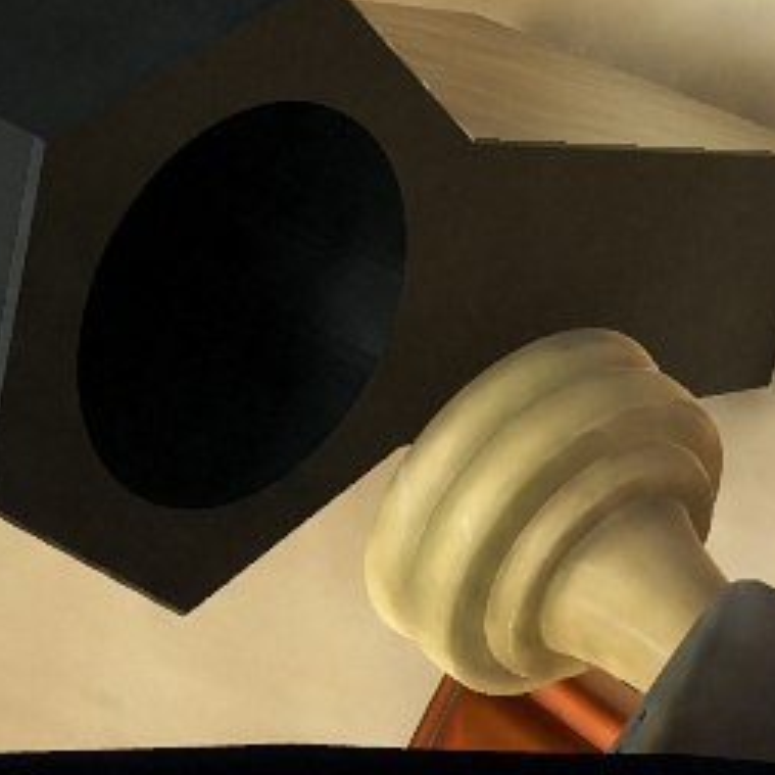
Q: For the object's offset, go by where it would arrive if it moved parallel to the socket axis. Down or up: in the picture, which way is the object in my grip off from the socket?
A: down
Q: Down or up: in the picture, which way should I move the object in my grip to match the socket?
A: up
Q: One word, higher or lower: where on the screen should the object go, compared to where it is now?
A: higher
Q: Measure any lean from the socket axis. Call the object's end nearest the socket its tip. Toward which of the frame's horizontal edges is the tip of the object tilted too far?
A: Toward the top edge
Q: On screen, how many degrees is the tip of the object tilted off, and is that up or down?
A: 12°, up
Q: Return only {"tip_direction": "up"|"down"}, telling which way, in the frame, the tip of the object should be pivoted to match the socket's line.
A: {"tip_direction": "down"}
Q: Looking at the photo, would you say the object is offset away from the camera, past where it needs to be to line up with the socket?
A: Yes
